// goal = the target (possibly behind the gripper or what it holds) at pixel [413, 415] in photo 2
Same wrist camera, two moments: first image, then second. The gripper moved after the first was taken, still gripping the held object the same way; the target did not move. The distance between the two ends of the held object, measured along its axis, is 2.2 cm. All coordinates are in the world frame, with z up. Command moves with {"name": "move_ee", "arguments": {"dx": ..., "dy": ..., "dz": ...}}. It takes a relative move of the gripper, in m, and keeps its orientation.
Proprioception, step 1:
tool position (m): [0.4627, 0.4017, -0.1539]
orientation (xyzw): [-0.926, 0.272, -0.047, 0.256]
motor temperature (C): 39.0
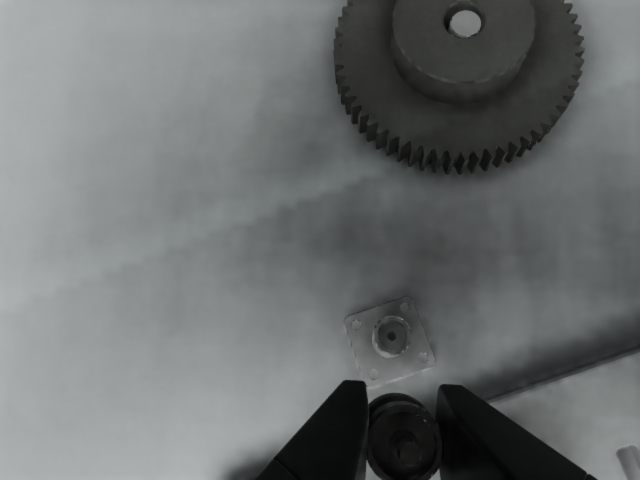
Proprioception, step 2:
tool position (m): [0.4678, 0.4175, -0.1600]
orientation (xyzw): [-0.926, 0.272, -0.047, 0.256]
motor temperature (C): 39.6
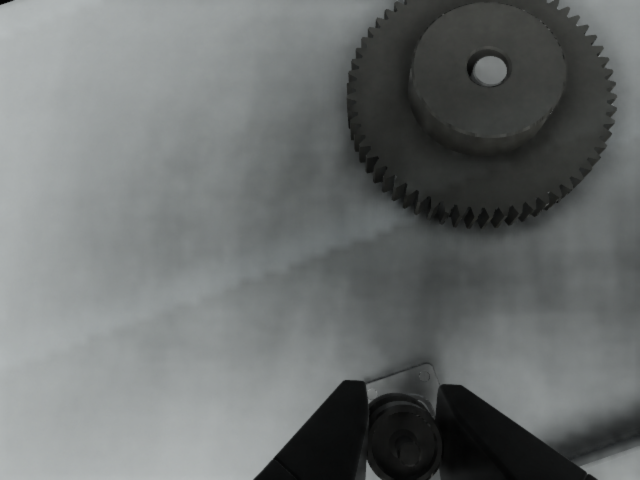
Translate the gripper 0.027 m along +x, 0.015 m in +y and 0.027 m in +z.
{"name": "move_ee", "arguments": {"dx": 0.0270, "dy": 0.0150, "dz": 0.0270}}

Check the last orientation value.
[-0.926, 0.272, -0.047, 0.256]
